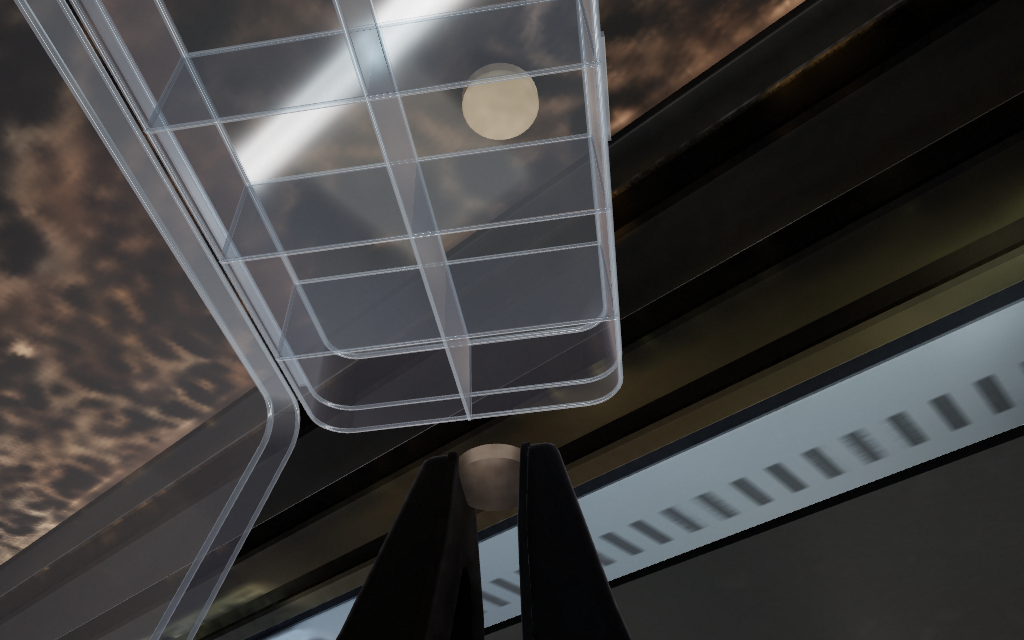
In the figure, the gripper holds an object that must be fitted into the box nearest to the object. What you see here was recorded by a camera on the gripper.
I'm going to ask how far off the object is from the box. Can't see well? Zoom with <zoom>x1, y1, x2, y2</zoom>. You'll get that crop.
<zoom>240, 140, 660, 560</zoom>
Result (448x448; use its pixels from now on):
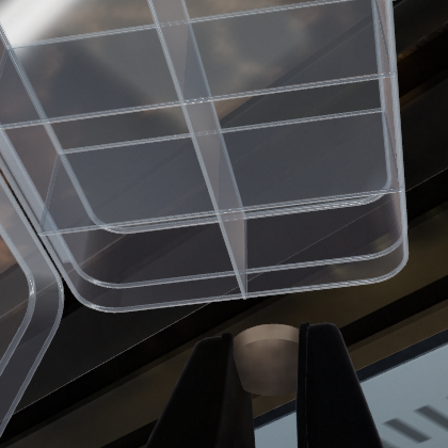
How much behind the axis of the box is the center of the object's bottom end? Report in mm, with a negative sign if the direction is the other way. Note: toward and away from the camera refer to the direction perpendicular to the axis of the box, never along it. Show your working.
Leading end at [272, 345], box at [298, 149]
Gap along the axis ≈ 32.4 mm
Pushed straight in, it lands at [266, 169]
Its miss has a component of 19.2 px away from the viewer
Scale that way ≈ 4.45 px/mm
Offset = 19.2 / 4.45 = 4.3 mm
Answer: 4.3
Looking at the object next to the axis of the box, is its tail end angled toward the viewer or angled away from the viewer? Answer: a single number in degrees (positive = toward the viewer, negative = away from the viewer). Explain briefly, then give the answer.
Leading end at [272, 345]
10 mm back along its center line: [273, 409]
If it were straight, that would be at [274, 414]
The difference has a component of 4.5 px toward the viewer
At about 3.83 px/mm, that's 4.5 / 3.83 = 1.2 mm
Its tail end leans asin(1.2 / 10) = 7° that way, so its leading end points away from the viewer
Answer: 7
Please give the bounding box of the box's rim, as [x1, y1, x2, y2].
[185, 76, 399, 211]
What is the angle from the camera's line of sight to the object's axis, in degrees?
51°
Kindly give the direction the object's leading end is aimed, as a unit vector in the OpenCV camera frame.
[-0.03, -0.66, 0.75]
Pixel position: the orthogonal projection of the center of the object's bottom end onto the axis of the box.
[310, 325]
